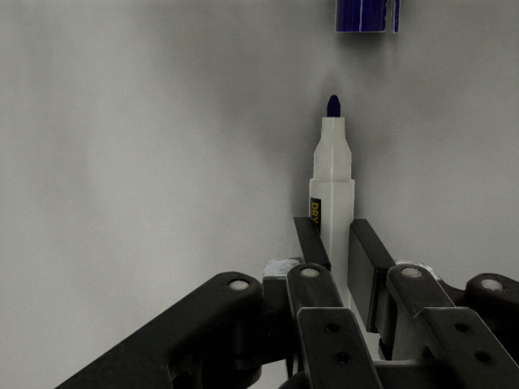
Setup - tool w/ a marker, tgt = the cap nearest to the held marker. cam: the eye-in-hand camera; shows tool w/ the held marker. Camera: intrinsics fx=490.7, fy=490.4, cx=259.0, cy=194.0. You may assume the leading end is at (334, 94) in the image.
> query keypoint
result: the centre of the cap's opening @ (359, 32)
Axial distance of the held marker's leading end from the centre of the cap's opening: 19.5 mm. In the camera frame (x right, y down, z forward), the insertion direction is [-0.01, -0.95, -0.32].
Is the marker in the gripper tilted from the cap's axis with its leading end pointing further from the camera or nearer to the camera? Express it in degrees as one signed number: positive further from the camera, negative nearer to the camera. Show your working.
Leading end at (334, 94)
50 mm back along its center line: (330, 241)
If it were straight, that would be at (329, 233)
The difference has a component of 9.9 px nearer to the camera
At about 1.12 px/mm, that's 9.9 / 1.12 = 8.8 mm
Its rear end leans asin(8.8 / 50) = 10° that way, so its leading end points further from the camera
Final answer: 10

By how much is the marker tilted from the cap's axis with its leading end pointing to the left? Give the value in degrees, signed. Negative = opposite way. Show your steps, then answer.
Leading end at (334, 94)
50 mm back along its center line: (330, 241)
If it were straight, that would be at (329, 233)
The difference has a component of 2.1 px to the right
At about 2.85 px/mm, that's 2.1 / 2.85 = 0.7 mm
Its rear end leans asin(0.7 / 50) = 1° that way, so its leading end points to the left
Final answer: 1
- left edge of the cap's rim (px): (338, 32)
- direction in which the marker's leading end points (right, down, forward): [0.00, -0.99, -0.15]
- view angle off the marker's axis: 87°
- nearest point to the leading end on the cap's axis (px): (356, 93)
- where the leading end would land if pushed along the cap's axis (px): (336, 32)
